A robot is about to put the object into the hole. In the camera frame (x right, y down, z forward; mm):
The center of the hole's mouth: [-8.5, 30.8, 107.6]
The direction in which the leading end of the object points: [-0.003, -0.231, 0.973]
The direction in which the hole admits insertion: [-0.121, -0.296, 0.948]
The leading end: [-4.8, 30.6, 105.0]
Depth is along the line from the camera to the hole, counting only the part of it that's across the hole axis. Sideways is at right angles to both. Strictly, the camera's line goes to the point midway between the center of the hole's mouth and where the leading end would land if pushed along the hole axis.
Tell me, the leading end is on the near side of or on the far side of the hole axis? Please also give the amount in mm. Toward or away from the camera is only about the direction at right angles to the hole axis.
Near side, 1 mm
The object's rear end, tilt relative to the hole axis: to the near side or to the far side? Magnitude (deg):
Near side, 4°
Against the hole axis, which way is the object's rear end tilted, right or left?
Left
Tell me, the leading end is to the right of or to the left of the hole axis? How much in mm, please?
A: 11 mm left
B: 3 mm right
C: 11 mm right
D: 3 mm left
B
